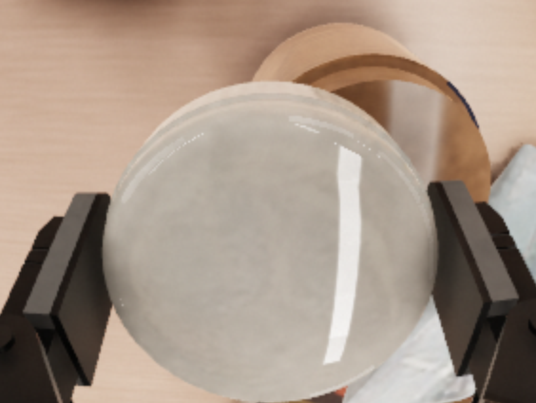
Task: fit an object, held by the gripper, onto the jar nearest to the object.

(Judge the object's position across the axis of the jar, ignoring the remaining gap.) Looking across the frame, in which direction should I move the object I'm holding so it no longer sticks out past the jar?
To the right.
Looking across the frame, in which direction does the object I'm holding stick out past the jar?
To the left.
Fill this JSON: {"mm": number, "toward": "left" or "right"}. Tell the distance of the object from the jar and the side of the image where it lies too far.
{"mm": 27, "toward": "left"}
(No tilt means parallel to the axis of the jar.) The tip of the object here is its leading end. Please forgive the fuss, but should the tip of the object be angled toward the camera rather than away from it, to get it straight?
Yes
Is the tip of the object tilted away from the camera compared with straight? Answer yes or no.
yes
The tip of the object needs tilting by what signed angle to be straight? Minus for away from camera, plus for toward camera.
+6°
